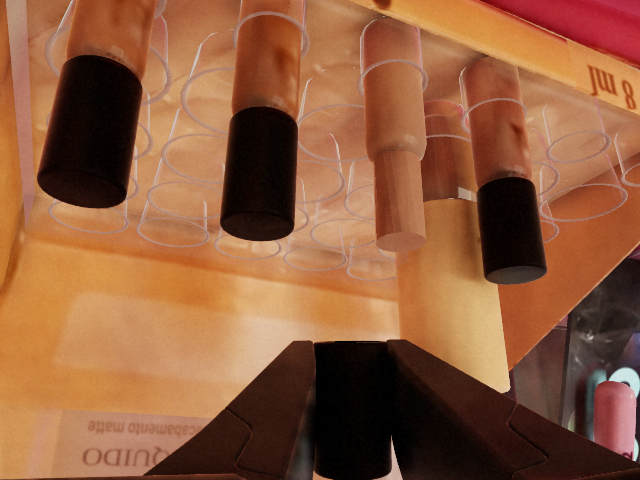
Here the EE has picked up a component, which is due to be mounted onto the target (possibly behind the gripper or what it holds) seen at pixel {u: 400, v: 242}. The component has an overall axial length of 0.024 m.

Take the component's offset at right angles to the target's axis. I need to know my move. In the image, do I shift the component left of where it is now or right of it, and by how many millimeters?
Right of it, 11 mm
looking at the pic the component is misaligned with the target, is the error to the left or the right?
to the left
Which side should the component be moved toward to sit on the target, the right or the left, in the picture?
right
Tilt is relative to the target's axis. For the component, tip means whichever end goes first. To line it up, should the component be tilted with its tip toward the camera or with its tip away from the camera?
Tilt it 15° with its tip away from the camera.
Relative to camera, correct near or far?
Far
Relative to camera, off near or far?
Near
